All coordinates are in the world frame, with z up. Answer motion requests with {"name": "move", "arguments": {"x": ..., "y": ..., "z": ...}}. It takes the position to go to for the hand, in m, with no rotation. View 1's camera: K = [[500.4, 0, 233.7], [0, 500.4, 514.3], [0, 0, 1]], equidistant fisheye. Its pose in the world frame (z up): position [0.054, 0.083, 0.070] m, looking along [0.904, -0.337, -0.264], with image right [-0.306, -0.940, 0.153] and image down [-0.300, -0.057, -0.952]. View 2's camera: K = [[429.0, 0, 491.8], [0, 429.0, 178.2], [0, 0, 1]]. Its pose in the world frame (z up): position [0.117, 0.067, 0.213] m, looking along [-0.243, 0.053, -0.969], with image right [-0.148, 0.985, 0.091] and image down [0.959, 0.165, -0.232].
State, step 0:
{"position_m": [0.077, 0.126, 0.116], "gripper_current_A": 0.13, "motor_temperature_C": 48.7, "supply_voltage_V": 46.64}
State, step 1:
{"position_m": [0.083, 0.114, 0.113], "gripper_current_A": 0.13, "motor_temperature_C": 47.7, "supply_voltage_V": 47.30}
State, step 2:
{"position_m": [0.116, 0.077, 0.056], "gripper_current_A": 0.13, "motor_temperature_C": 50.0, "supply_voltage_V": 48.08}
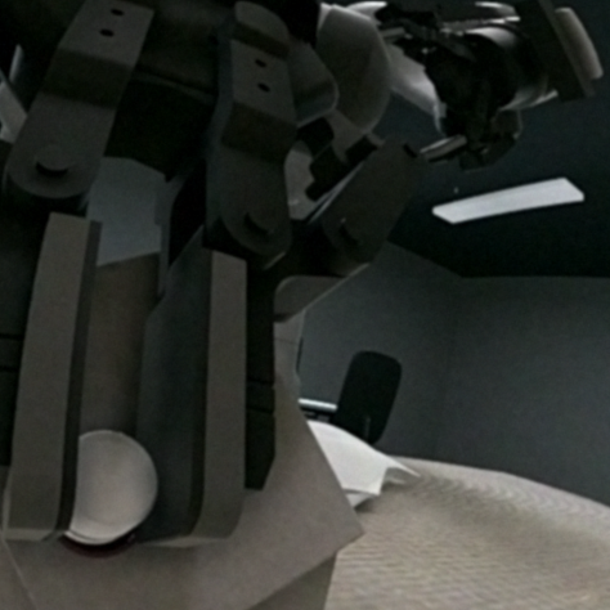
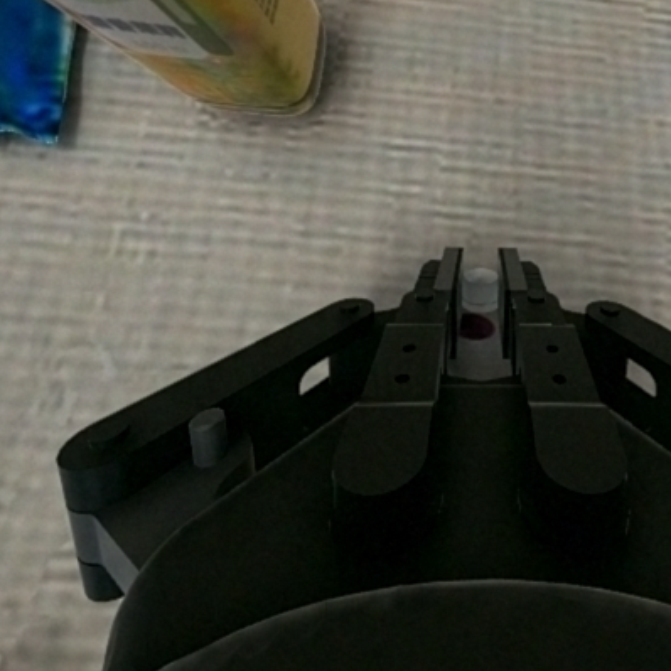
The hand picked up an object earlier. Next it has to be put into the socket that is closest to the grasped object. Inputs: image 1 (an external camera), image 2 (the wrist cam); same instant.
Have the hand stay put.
{"name": "move", "arguments": {"x": 0.116, "y": 0.077, "z": 0.056}}
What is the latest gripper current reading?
0.13 A
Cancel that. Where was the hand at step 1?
[0.083, 0.114, 0.113]
